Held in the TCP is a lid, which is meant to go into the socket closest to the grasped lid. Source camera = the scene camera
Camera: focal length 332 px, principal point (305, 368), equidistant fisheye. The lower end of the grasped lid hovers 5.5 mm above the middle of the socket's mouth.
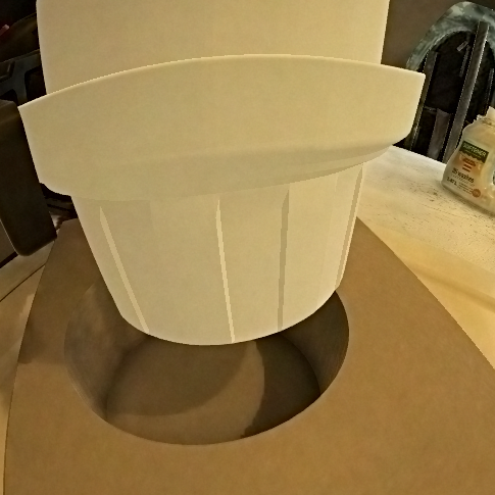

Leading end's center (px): (225, 258)
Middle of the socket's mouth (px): (203, 308)
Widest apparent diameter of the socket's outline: 285 px
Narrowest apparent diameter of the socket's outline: 206 px
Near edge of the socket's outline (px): (209, 444)
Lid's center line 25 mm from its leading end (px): (217, 163)
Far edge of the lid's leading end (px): (222, 207)
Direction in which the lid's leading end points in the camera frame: [-0.07, 0.58, 0.81]
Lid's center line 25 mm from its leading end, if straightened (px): (228, 161)
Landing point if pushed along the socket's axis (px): (225, 275)
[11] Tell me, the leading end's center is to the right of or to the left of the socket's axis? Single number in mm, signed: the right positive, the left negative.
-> +6
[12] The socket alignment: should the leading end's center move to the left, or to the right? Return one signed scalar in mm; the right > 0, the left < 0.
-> -6
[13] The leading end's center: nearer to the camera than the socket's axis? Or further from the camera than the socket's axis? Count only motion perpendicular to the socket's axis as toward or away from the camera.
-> Further
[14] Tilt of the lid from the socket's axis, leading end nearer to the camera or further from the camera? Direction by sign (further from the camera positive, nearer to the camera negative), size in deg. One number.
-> +2.2
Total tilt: 5.8 deg
